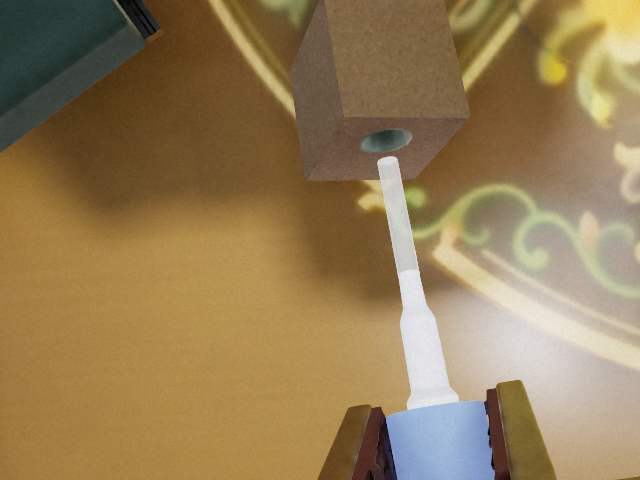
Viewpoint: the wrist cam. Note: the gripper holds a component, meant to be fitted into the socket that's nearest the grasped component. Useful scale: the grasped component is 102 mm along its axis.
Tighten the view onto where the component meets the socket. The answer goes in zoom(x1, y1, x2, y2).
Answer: zoom(310, 80, 490, 260)
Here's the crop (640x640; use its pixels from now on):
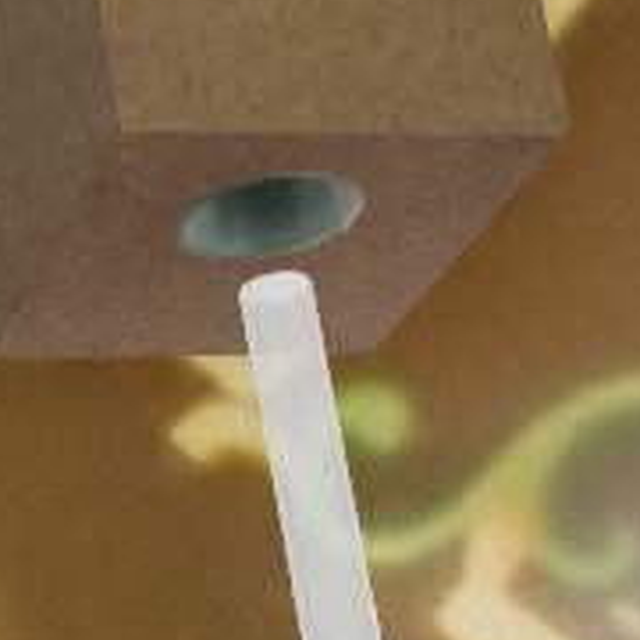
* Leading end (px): (275, 287)
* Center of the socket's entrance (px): (268, 217)
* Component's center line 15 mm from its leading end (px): (315, 502)
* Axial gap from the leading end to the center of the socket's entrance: 2.9 mm
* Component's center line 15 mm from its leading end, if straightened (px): (314, 502)
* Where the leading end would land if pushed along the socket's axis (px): (268, 248)
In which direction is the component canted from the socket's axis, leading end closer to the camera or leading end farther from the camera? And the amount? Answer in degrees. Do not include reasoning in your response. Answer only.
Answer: 0°
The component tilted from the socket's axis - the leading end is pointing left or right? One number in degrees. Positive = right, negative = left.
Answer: 0
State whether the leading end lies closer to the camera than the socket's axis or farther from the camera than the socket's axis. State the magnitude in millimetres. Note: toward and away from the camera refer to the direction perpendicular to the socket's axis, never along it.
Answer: 4.7 mm farther
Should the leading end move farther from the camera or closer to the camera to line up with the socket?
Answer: Closer
